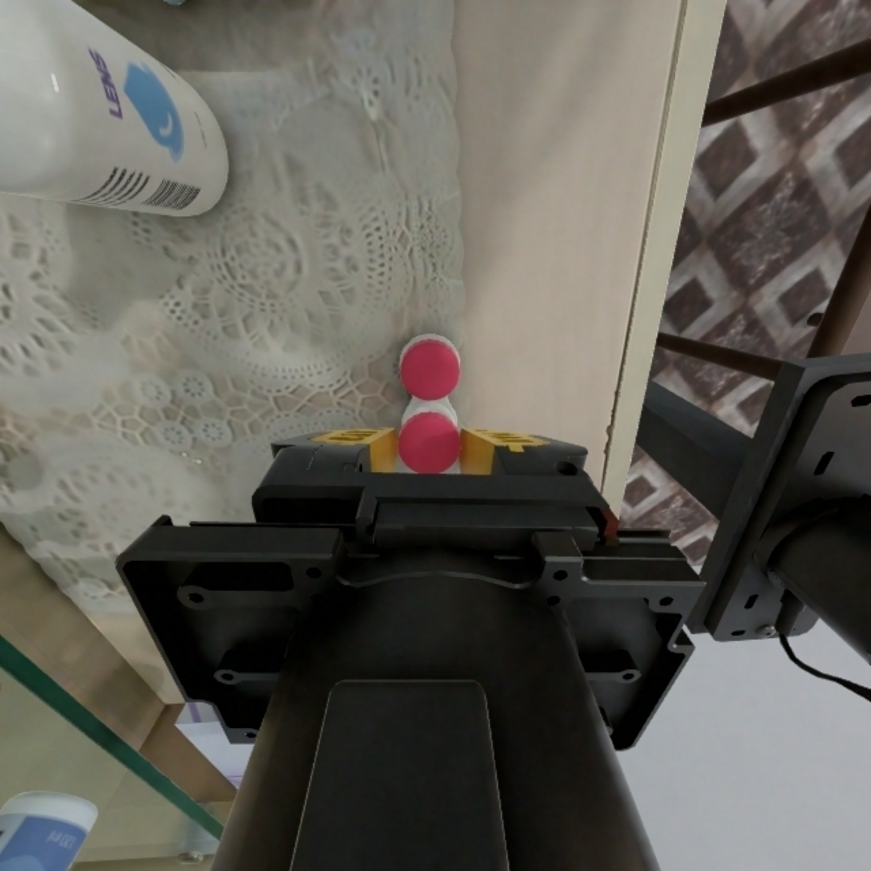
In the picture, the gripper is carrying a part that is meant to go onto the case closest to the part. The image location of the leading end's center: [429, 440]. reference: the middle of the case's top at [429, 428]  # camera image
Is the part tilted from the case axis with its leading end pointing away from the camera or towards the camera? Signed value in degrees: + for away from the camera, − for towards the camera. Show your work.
If it were straight, the part would be seen about 29° from end-on
It's seen about 21° from end-on
Its rear end leans 29 - 21 = 8° towards the camera, so its leading end points away from the camera
Answer: 8
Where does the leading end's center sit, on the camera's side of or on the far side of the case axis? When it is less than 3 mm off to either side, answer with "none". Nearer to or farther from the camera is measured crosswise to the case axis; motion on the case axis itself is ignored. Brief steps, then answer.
Leading end at [429, 440], case at [429, 428]
Gap along the axis ≈ 22.1 mm
Pushed straight on, it lands at [429, 419]
Its miss has a component of 8.6 px towards the camera
Scale that way ≈ 1.71 px/mm
Offset = 8.6 / 1.71 = 5.0 mm
Answer: camera's side
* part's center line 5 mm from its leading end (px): [429, 444]
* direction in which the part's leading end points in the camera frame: [-0.03, -0.35, 0.94]
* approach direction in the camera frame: [-0.02, -0.48, 0.88]
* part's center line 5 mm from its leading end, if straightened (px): [429, 446]
